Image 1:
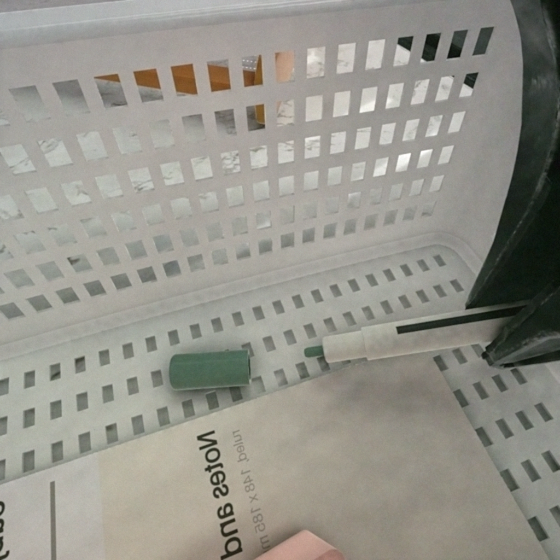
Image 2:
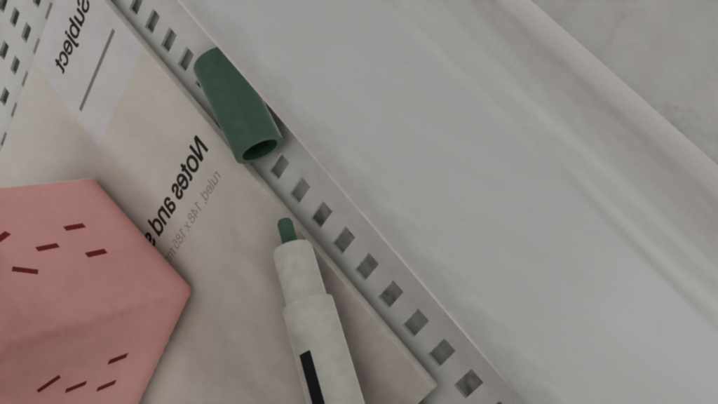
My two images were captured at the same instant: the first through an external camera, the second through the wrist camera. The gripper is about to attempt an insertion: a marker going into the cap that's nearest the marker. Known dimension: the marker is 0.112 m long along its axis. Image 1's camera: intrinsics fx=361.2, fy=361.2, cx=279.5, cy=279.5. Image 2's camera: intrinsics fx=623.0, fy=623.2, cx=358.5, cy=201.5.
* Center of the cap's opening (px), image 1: [249, 366]
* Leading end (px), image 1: [303, 353]
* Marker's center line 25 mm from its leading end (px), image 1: [369, 342]
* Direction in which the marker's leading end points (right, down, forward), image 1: [-0.96, 0.19, 0.18]
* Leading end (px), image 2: [283, 218]
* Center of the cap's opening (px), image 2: [260, 150]
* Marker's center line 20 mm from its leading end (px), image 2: [304, 292]
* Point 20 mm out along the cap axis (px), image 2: [292, 214]
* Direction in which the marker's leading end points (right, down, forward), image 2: [-0.30, -0.86, 0.42]
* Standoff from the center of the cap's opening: 0.0215 m
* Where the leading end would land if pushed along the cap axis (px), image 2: [248, 146]
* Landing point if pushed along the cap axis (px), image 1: [247, 357]

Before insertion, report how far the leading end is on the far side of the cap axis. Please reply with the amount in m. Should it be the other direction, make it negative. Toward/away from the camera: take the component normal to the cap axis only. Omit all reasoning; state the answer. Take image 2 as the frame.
-0.0057

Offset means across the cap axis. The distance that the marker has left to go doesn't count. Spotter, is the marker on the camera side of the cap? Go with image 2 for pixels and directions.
Yes

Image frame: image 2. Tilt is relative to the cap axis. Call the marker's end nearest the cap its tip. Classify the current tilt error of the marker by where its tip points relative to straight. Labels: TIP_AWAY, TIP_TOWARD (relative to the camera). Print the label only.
TIP_AWAY

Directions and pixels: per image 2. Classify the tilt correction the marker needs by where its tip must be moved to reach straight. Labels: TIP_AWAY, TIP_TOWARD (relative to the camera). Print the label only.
TIP_TOWARD

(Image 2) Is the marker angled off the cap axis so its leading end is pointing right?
Yes

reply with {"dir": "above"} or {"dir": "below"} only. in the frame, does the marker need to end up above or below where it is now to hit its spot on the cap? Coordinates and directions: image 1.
{"dir": "below"}

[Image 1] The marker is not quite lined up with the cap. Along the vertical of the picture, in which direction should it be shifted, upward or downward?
Downward
